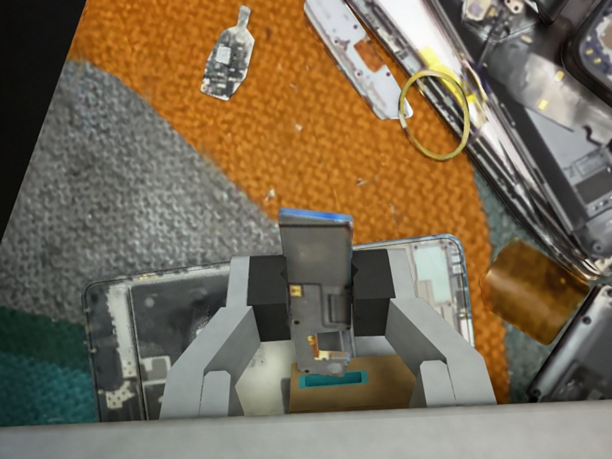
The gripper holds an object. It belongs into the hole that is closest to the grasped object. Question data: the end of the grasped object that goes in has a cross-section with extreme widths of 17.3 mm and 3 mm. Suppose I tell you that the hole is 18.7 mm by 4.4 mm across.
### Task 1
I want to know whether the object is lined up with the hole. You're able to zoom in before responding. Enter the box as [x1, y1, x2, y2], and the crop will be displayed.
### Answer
[220, 210, 420, 410]
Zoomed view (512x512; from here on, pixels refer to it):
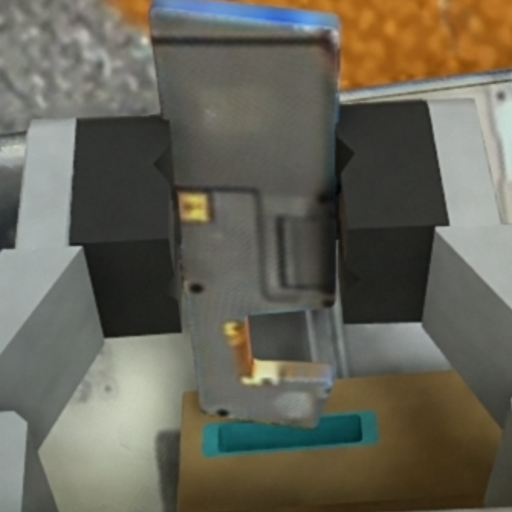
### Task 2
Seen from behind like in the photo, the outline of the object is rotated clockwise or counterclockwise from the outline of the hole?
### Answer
clockwise
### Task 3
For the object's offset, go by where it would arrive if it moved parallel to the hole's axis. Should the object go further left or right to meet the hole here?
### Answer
right
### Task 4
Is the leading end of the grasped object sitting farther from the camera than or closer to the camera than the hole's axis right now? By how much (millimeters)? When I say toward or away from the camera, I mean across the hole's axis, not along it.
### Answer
farther, 0.4 mm
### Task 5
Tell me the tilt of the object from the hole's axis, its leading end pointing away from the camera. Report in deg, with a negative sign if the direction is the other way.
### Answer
6
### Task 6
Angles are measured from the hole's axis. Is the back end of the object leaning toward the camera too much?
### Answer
Yes
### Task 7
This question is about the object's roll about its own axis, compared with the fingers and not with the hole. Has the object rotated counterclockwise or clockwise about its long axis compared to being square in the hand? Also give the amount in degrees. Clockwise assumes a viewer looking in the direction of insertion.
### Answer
clockwise, 7°
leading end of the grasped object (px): (263, 417)
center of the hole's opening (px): (289, 433)
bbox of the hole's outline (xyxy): [217, 414, 362, 453]
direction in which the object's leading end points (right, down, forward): [0.04, 0.77, 0.63]
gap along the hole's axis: 3.4 mm
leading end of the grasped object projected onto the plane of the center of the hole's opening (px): (266, 434)
